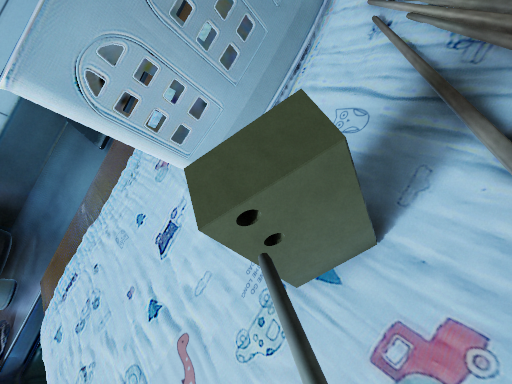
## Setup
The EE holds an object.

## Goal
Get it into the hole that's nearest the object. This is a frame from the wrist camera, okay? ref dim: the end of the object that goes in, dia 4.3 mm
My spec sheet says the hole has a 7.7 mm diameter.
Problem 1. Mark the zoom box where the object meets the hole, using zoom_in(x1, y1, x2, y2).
zoom_in(180, 190, 350, 360)
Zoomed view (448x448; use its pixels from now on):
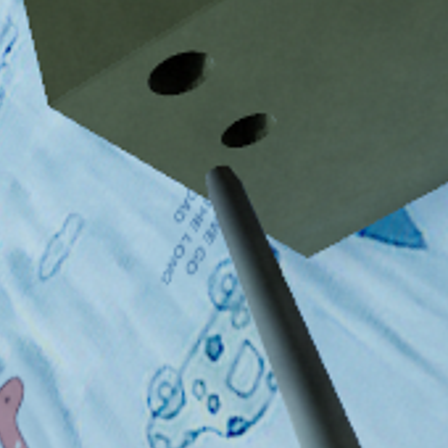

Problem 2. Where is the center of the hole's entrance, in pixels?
[181, 74]

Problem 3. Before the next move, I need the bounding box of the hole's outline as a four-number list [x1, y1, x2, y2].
[148, 51, 213, 95]

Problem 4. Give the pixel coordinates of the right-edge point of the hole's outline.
[213, 61]

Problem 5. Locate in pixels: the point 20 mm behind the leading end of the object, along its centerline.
[301, 376]

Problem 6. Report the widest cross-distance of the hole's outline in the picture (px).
69 px

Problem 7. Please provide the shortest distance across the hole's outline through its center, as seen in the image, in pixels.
39 px

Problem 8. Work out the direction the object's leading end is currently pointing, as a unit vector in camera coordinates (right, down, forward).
[-0.32, -0.68, 0.66]

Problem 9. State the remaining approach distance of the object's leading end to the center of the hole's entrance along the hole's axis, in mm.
12.2 mm

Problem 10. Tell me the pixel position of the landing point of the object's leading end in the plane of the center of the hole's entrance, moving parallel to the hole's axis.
[181, 78]

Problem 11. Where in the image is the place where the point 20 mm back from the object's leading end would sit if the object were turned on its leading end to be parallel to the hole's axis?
[300, 380]

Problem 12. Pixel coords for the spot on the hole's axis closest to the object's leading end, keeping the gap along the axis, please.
[218, 168]

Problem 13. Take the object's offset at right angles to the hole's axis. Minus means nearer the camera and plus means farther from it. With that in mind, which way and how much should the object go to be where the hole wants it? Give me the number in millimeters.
-0.8 mm

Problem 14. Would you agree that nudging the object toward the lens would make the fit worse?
No
